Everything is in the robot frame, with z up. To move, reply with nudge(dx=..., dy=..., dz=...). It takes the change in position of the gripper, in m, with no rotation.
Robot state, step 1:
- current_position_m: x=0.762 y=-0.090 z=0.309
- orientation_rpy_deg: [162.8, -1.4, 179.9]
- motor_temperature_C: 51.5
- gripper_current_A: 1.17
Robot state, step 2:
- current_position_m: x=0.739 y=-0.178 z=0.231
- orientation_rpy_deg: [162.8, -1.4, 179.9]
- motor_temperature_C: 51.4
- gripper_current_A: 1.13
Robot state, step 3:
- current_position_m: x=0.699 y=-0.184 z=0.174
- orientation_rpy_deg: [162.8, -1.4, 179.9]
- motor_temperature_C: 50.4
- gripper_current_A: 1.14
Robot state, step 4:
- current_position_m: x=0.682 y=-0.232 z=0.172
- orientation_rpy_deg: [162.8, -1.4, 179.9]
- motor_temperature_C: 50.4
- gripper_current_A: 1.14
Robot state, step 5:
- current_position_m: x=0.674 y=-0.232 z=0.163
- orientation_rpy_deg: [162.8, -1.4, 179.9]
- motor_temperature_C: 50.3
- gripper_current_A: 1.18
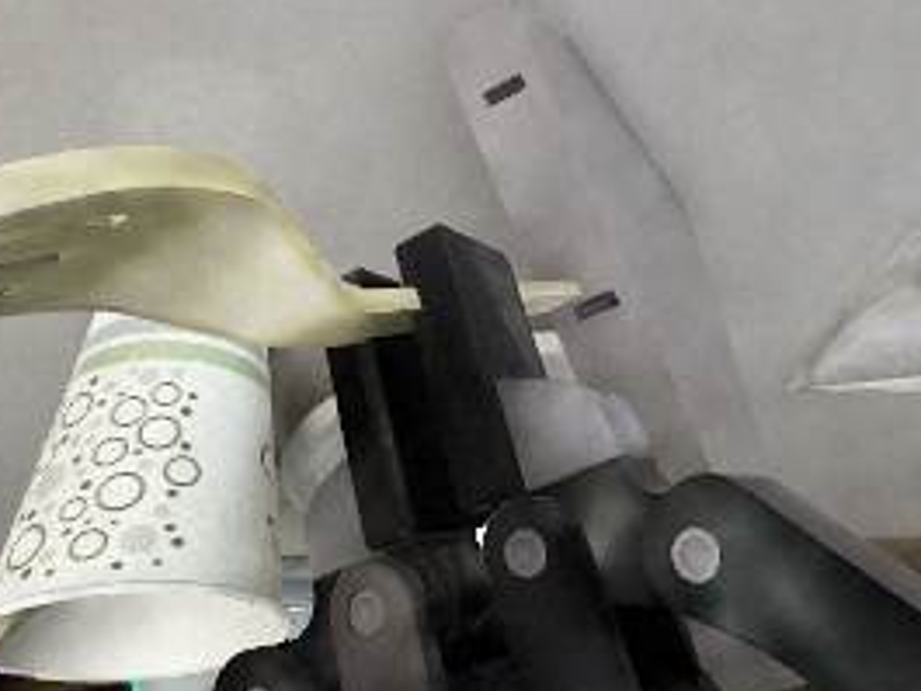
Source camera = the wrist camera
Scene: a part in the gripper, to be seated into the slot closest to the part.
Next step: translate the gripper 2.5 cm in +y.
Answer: nudge(dx=0.000, dy=0.025, dz=0.000)

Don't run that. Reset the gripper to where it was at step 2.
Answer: nudge(dx=0.065, dy=0.054, dz=0.068)
